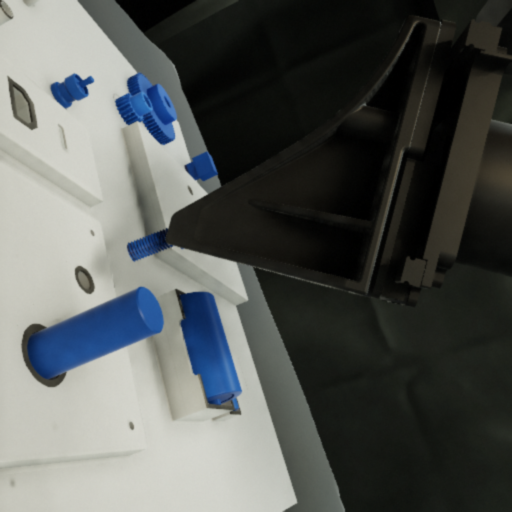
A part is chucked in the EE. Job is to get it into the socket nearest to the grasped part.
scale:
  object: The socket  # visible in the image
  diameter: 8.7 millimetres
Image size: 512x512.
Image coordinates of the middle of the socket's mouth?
(84, 279)
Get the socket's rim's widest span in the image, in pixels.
21 px
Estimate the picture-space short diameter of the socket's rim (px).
10 px
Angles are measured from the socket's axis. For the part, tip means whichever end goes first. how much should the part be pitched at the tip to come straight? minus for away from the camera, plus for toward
-8.2°
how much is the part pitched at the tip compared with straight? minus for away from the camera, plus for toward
+8.2°
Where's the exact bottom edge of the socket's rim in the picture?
(89, 289)
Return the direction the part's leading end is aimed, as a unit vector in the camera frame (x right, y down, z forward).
[-0.93, 0.36, 0.03]
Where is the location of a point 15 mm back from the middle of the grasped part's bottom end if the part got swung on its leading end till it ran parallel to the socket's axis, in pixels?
(162, 237)
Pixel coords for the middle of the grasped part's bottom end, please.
(130, 252)
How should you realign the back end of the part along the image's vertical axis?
Tilt it up
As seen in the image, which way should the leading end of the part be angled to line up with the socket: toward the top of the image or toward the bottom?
bottom
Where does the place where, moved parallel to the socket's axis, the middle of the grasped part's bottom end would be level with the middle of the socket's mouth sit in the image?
(82, 274)
